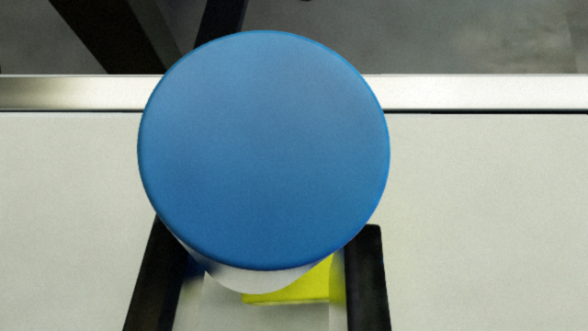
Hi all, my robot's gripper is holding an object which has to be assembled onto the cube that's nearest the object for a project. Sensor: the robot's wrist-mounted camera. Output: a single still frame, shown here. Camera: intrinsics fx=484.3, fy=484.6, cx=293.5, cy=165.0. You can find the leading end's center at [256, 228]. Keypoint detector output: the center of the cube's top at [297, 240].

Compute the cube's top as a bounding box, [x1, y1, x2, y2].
[238, 182, 360, 303]
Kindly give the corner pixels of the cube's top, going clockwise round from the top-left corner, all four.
[238, 188], [349, 182], [360, 297], [240, 303]
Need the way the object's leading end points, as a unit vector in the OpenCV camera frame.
[-0.10, 0.29, 0.95]
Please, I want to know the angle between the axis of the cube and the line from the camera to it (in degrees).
9.1
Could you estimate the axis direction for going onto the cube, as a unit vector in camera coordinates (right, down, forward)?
[0.02, 0.31, 0.95]
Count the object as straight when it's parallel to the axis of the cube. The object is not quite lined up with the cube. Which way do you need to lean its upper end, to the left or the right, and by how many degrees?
To the left, 7.1°
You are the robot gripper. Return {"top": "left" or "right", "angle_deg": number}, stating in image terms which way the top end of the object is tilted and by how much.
{"top": "right", "angle_deg": 7.1}
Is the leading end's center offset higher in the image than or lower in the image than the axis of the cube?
higher
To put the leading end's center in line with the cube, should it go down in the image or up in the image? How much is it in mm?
2.2 mm down
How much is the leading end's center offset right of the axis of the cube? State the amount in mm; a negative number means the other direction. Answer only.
-9.5
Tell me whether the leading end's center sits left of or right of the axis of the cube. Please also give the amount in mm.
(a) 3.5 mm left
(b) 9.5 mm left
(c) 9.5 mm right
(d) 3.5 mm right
b
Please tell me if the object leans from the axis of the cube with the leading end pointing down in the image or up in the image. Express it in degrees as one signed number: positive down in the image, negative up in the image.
-1.1
